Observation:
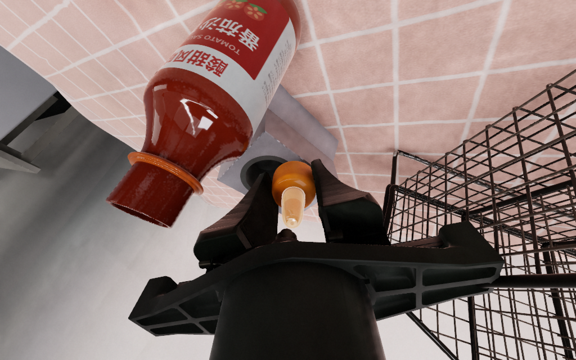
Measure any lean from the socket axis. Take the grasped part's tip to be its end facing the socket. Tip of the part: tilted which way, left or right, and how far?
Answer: 4° to the right

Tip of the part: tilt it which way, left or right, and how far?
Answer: 4° to the left

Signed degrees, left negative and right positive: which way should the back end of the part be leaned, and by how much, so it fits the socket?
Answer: +4°

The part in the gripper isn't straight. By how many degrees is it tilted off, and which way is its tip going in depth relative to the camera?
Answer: 14°, tip away from the camera

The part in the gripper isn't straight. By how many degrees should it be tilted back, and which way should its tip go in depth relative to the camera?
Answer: 14°, tip toward the camera

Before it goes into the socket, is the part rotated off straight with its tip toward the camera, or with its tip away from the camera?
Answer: It's rotated with its tip away from the camera.

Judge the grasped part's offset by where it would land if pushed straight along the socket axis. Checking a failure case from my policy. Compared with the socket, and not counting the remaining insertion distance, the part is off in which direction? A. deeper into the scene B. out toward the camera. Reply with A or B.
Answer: B

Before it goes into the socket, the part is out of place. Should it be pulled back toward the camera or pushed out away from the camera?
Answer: Pushed out

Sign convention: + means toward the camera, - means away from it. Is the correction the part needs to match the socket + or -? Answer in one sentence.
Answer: The correction is -.

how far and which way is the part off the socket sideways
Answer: 19.7 mm right
